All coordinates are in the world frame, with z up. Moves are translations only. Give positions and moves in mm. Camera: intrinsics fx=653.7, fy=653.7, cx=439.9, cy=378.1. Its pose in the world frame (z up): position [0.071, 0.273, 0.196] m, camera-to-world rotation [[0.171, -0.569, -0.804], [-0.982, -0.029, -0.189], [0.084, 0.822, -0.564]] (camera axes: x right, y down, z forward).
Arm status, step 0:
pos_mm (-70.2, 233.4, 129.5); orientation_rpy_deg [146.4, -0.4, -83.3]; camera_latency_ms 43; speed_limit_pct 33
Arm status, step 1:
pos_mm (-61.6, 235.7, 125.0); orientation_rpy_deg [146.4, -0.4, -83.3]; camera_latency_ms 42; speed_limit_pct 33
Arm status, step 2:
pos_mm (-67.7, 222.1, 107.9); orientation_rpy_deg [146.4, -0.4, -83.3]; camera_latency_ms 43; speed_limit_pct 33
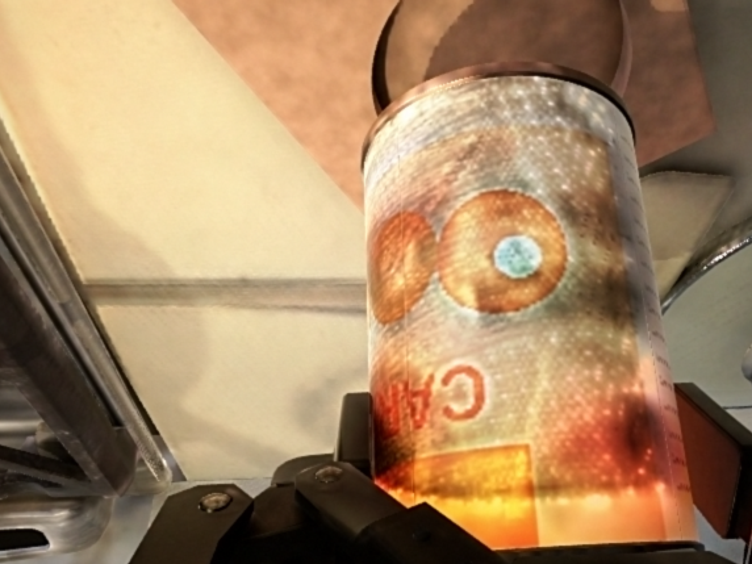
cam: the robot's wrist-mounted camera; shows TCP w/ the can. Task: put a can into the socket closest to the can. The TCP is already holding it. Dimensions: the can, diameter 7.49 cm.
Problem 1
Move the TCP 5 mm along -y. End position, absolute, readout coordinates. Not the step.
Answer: (-67.7, 217.1, 107.9)

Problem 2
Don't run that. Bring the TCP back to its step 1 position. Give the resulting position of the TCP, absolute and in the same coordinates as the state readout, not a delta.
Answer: (-61.6, 235.7, 125.0)

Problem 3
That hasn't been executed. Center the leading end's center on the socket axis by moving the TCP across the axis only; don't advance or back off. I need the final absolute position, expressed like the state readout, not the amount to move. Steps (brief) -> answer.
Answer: Now at (-67.7, 222.1, 107.9)
Move by (2.1, -6.1, 0.0)
x: -67.7 + 2.1 = -65.6
y: 222.1 - 6.1 = 216.0
z: 107.9 + 0.0 = 107.9
So: (-65.6, 216.0, 107.9)
